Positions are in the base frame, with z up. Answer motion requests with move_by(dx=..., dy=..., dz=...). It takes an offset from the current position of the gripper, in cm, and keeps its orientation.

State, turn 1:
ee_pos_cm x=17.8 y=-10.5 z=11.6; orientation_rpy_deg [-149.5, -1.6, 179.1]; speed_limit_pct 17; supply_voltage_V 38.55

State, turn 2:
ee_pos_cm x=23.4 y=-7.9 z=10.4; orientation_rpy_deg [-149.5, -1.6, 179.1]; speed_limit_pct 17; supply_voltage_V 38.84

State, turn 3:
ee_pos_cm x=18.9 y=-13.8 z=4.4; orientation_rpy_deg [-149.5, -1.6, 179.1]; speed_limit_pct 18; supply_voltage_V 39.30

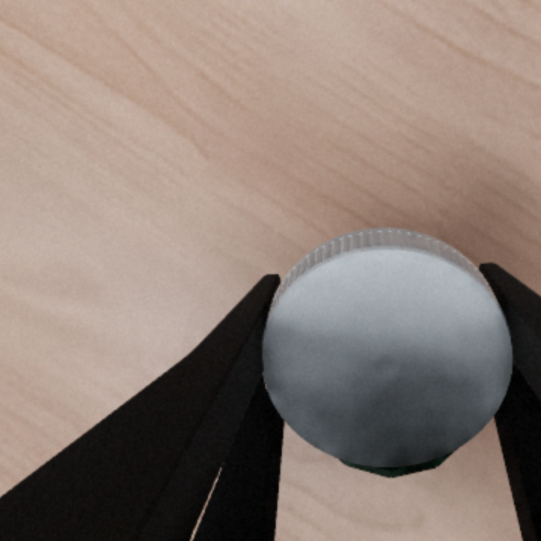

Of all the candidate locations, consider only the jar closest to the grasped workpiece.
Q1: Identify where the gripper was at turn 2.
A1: x=23.4 y=-7.9 z=10.4
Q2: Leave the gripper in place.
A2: move_by(dx=0.0, dy=0.0, dz=0.0)
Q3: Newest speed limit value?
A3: 18%
